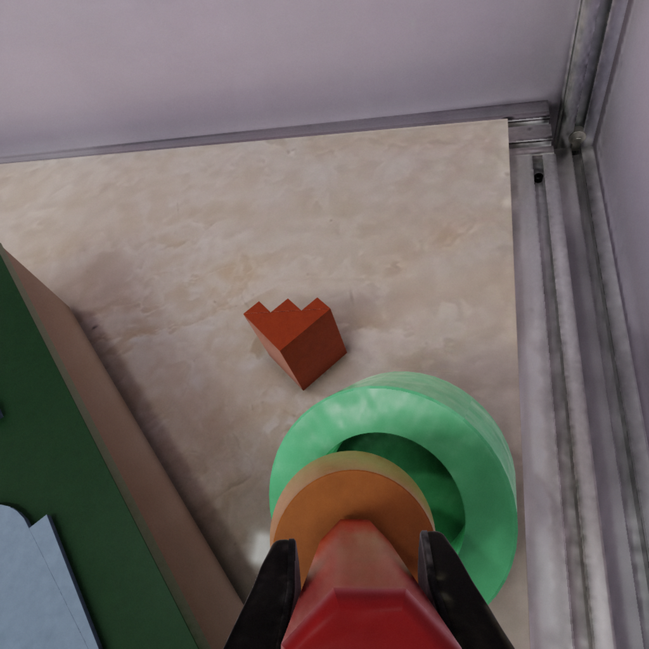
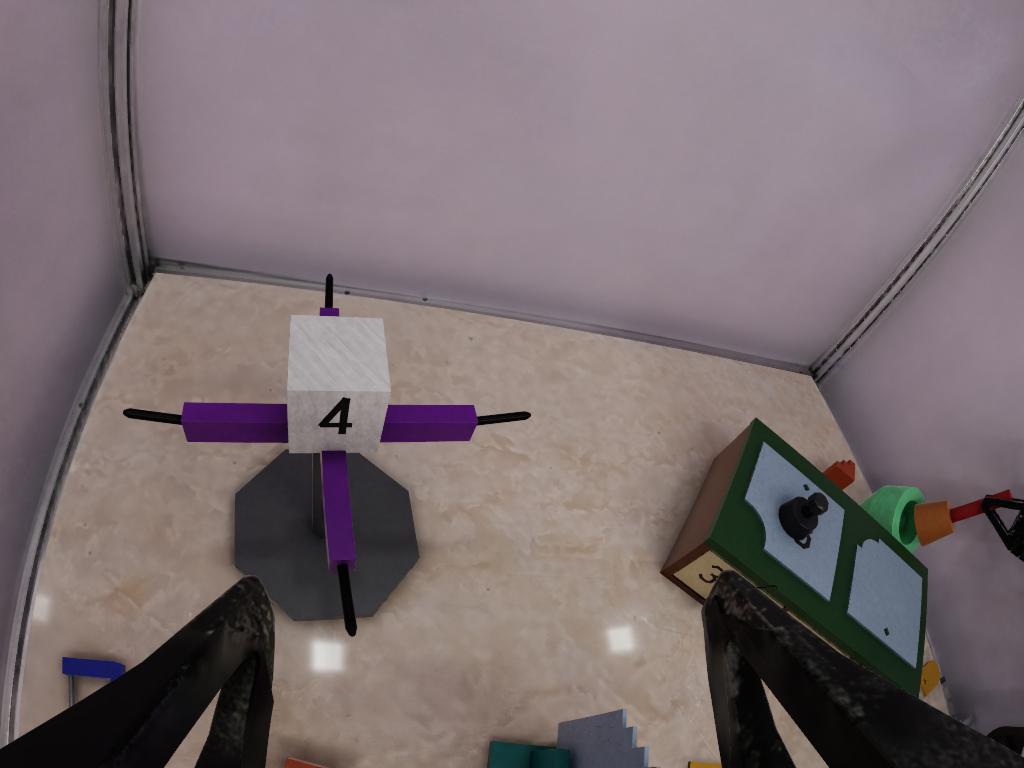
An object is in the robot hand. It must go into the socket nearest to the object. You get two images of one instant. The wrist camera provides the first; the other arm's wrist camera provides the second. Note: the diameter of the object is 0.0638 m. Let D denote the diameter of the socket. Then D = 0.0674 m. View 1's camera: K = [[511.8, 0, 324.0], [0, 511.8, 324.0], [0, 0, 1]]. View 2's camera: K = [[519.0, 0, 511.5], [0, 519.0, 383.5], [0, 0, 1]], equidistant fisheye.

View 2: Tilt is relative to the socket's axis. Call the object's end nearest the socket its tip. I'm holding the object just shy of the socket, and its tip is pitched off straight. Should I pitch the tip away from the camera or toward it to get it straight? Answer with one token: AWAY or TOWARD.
AWAY
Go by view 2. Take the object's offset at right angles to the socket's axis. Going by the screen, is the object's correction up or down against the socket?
The correction is up on the screen.
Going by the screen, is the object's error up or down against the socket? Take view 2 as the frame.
The error is down on the screen.
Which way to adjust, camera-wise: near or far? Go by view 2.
Far.
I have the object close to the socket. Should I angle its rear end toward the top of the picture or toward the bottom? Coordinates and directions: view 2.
Bottom
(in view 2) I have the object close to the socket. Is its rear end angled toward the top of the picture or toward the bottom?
Top
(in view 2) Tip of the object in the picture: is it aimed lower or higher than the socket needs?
lower
